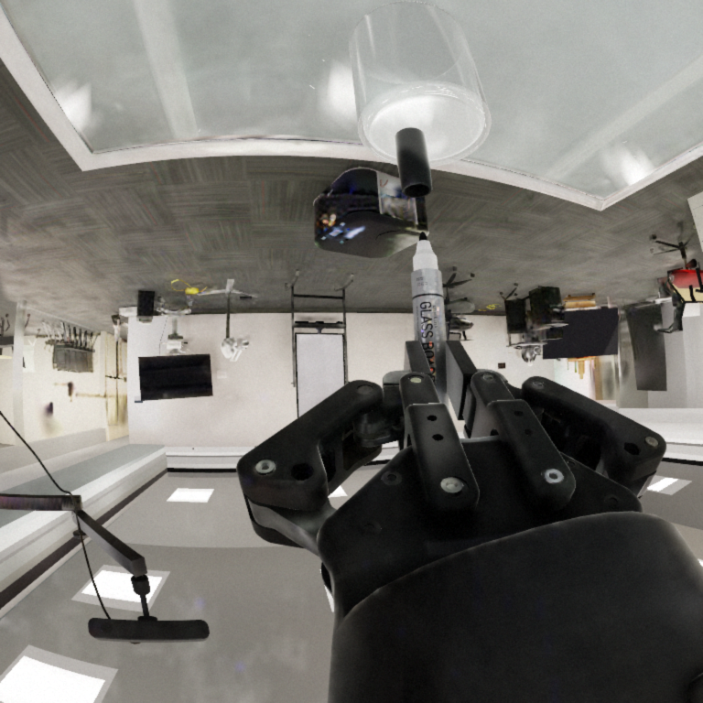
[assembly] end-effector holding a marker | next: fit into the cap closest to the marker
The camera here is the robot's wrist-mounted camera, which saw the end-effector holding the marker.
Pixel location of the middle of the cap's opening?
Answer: [417, 190]
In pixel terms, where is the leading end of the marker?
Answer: [422, 231]
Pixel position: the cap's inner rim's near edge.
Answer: [416, 184]
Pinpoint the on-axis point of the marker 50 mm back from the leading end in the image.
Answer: [429, 323]
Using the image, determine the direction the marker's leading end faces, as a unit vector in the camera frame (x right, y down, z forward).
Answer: [-0.01, -0.99, 0.15]
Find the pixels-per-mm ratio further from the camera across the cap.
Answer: 0.9
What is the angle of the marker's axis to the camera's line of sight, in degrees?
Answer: 62.5°
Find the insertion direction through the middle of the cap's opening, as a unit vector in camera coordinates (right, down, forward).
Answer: [-0.04, -0.99, 0.10]
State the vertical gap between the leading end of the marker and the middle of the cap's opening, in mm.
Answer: 20 mm
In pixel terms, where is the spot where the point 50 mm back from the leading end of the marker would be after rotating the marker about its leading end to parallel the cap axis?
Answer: [430, 324]
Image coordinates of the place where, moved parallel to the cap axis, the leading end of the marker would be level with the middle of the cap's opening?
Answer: [418, 199]
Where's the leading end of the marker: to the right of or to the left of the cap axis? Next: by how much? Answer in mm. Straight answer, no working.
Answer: 0 mm
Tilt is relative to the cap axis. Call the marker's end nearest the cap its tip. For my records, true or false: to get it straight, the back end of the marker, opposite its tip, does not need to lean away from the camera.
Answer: False
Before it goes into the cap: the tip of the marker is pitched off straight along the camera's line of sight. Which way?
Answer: Away from the lens
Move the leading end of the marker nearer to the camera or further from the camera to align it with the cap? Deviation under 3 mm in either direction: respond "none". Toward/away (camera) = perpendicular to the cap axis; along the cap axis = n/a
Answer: Nearer
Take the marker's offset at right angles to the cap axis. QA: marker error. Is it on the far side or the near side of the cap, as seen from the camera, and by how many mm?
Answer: Far side, 10 mm
